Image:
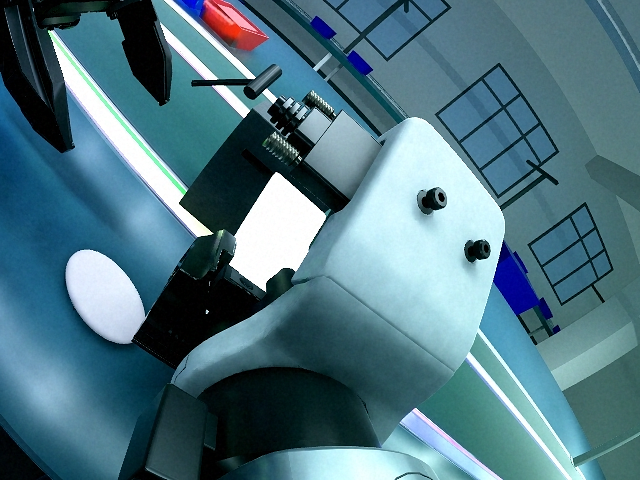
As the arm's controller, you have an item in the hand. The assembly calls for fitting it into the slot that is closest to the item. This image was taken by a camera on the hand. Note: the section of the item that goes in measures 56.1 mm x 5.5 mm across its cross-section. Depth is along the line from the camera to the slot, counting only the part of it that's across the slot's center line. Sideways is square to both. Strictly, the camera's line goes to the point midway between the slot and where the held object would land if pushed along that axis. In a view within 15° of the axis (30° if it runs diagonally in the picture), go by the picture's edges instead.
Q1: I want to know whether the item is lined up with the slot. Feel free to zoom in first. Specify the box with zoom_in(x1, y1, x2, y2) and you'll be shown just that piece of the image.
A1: zoom_in(210, 100, 410, 300)
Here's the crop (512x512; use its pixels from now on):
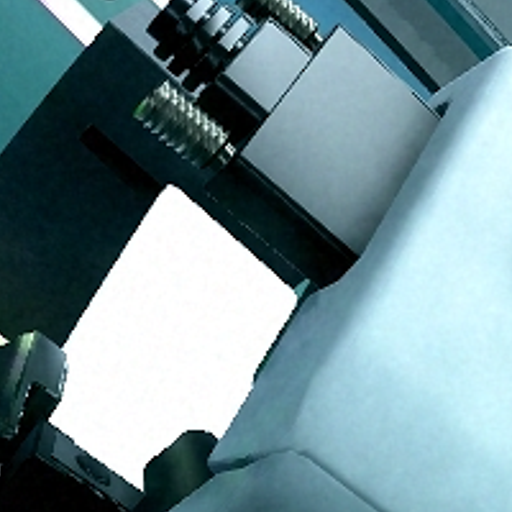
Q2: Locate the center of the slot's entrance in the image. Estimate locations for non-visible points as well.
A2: x=148, y=189
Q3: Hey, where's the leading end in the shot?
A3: x=230, y=243
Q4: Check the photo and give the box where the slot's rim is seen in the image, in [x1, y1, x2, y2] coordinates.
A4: [79, 124, 220, 251]
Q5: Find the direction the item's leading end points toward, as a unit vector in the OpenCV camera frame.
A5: [0.13, -0.55, 0.83]
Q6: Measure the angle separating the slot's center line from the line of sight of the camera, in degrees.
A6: 28°
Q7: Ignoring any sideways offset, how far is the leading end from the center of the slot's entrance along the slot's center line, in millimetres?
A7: 7.9 mm
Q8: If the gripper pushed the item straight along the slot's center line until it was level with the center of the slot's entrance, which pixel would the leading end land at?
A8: x=234, y=233
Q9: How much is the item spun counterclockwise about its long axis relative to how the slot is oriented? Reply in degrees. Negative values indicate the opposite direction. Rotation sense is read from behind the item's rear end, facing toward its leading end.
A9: 1
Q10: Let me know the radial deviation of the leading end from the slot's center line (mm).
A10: 32.2 mm
